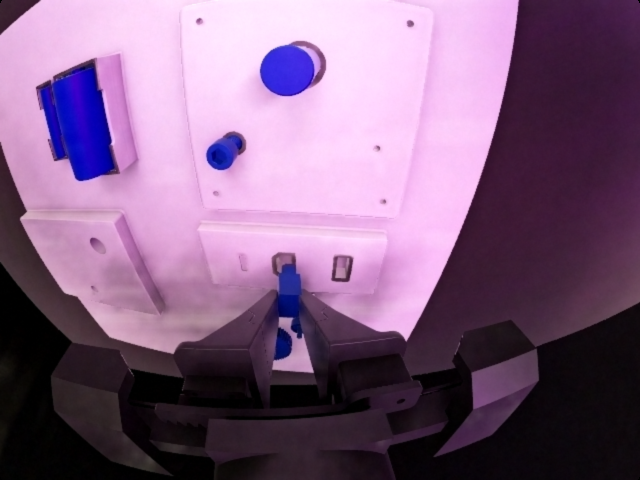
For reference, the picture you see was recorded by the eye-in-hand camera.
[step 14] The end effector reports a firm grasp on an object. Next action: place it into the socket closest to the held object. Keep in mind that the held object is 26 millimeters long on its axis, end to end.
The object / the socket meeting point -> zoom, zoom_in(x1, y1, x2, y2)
zoom_in(240, 240, 340, 340)
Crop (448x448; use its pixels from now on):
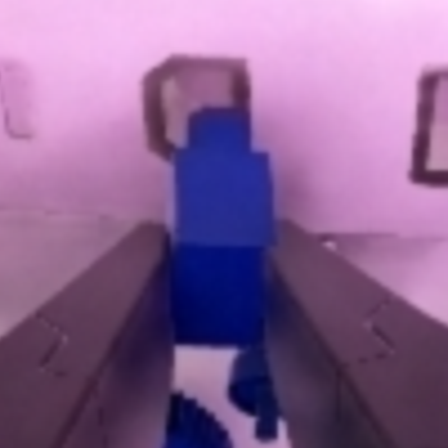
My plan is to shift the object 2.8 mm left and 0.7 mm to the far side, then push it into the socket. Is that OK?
No. Tilt the object's back end 8° left, pivoting on its leading end. Then make that move, and slide it straight in.
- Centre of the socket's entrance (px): (197, 117)
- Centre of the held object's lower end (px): (211, 149)
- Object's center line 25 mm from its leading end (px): (218, 291)
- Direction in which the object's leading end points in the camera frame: [-0.12, -0.62, 0.78]
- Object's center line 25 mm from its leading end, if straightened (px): (188, 292)
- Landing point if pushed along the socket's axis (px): (216, 116)
